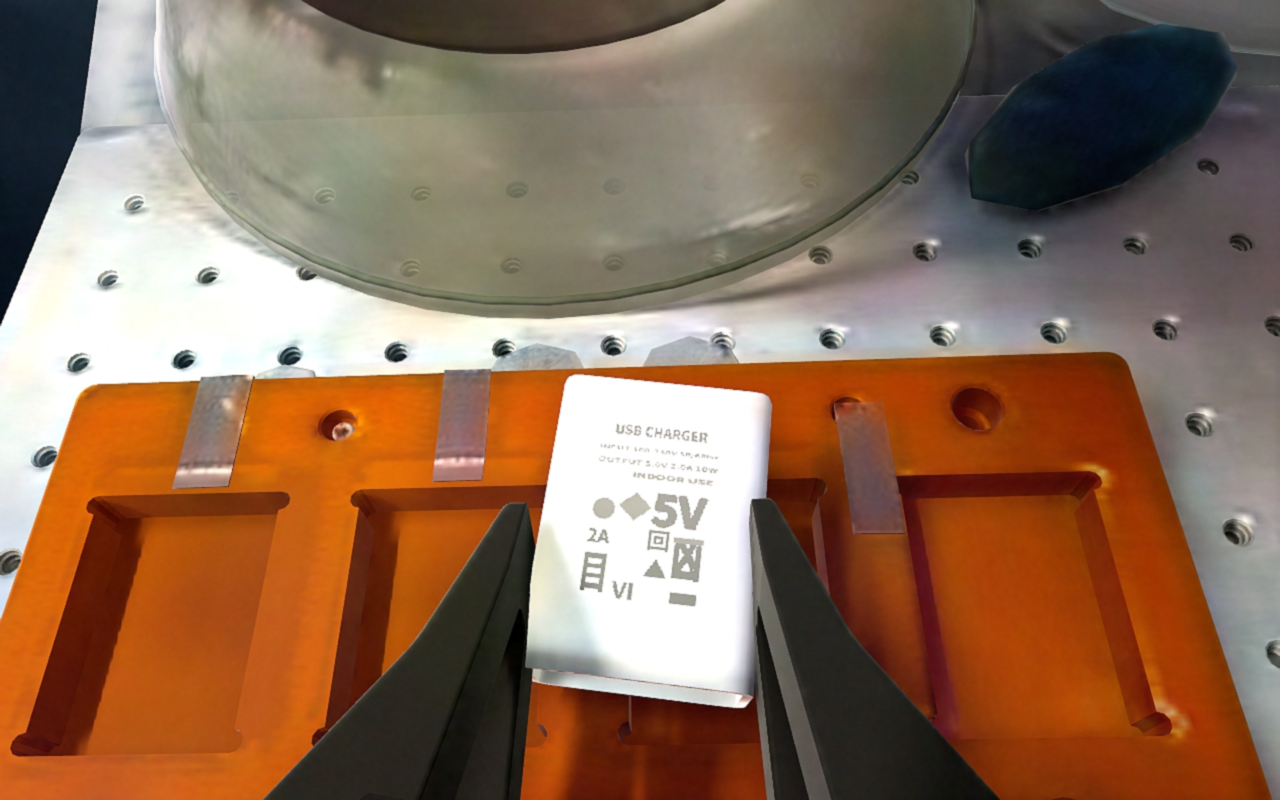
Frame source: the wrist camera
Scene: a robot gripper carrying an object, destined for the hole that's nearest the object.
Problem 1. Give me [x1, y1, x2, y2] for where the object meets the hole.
[440, 170, 1070, 800]
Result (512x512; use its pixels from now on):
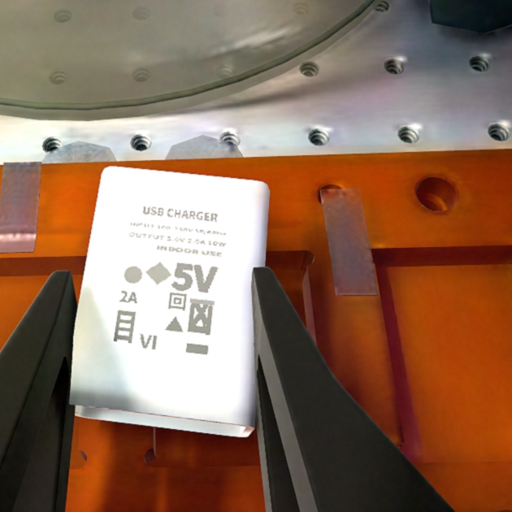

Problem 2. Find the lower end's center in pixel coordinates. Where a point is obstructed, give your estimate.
(173, 313)

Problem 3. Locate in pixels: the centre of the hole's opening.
(234, 351)

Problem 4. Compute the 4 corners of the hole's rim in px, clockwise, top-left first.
(144, 253), (312, 249), (339, 465), (144, 468)

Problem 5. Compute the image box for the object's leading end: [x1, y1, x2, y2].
[78, 204, 260, 437]

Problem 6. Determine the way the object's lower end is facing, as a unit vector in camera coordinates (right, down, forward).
[0.03, 0.38, 0.93]

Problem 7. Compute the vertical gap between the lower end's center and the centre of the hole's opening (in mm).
8.0

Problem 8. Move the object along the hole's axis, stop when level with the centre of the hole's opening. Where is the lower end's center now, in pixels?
(174, 327)

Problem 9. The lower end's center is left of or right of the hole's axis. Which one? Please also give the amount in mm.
13.0 mm left

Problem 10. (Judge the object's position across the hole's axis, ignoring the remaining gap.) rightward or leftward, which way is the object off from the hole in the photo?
leftward

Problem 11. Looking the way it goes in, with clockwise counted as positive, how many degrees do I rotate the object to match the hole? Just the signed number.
-8

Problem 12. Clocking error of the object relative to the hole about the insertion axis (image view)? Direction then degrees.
CW 8 deg

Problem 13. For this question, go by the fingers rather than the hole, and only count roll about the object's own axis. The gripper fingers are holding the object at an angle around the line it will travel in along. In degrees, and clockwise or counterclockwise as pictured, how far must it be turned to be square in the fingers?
7 degrees, counterclockwise

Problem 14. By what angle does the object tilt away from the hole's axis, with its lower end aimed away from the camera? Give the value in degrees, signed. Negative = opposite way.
+9

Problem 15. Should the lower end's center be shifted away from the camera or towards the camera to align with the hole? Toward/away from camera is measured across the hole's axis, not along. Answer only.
towards

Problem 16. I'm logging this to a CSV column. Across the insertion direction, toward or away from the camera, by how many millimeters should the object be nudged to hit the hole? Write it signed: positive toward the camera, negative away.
4.8
